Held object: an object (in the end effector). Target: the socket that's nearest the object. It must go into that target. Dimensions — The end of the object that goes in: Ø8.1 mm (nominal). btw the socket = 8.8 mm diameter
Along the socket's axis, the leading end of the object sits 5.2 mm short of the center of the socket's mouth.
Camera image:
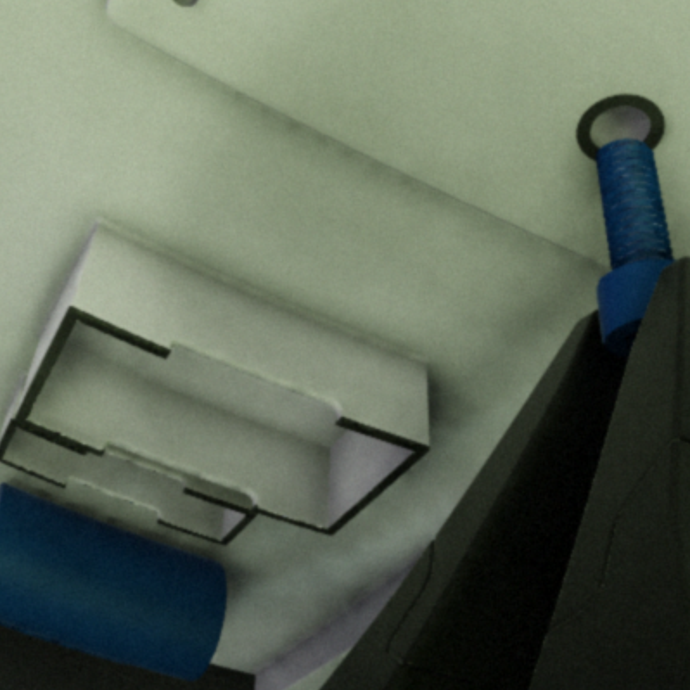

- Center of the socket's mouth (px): (620, 130)
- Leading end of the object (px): (624, 155)
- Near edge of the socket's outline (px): (614, 106)
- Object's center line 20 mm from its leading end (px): (645, 280)
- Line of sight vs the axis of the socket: 39°
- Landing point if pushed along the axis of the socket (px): (618, 132)
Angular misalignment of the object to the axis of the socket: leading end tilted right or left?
Right
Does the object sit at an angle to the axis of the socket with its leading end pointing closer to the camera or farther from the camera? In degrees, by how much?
Closer, 13°
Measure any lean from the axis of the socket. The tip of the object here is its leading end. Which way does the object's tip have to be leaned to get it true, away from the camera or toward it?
Away
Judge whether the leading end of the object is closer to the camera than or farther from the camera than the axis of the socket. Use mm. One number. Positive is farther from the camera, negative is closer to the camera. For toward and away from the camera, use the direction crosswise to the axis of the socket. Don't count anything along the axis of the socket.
0.3
